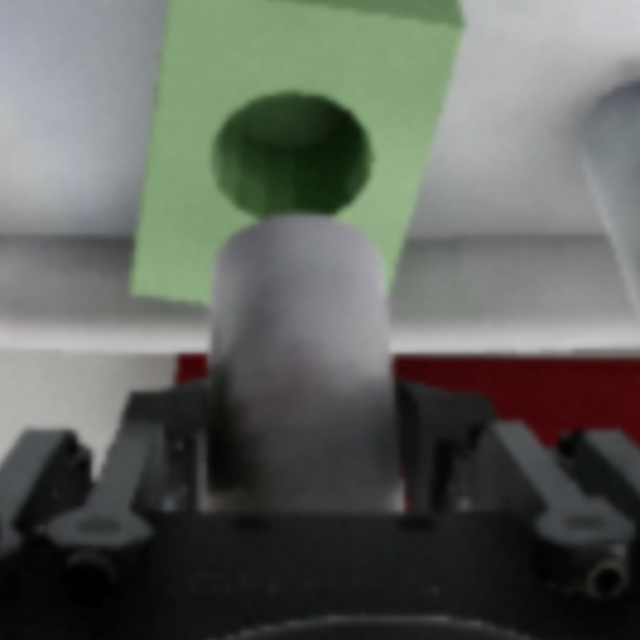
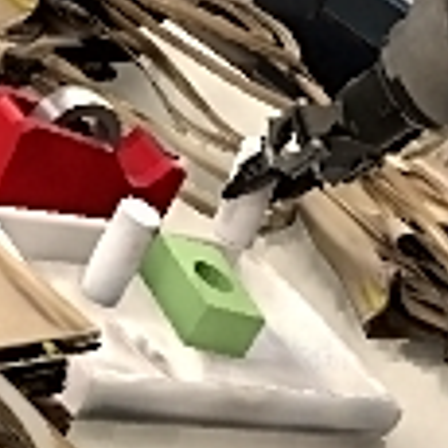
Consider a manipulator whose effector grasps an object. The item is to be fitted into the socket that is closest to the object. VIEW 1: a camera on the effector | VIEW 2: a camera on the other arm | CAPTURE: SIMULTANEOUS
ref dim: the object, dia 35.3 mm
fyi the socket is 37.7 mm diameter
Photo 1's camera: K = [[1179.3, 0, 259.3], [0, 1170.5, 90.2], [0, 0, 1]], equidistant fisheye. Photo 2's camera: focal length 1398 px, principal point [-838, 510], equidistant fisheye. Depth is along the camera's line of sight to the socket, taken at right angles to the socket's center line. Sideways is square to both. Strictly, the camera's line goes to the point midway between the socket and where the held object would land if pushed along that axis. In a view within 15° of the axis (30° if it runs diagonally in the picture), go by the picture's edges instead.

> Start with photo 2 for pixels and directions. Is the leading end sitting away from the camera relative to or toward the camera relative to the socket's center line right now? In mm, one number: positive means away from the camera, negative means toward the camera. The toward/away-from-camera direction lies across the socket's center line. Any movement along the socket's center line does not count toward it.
0.8
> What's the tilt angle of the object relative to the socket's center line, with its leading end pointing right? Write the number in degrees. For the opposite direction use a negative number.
8
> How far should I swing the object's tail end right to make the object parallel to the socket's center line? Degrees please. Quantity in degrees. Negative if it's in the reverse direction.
8
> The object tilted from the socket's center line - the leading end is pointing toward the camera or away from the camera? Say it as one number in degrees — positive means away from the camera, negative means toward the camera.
-5
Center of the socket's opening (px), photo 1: [292, 161]
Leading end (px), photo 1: [297, 263]
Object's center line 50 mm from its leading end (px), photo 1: [302, 465]
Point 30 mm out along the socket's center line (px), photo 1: [293, 240]
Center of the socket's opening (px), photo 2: [213, 277]
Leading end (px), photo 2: [231, 239]
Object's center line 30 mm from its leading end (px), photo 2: [244, 203]
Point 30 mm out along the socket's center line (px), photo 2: [231, 246]
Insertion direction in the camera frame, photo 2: [-0.06, 0.68, 0.73]
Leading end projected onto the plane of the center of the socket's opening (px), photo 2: [211, 274]
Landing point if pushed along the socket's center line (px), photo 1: [295, 169]
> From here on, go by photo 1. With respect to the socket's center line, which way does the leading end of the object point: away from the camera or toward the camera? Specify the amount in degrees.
Toward, 9°
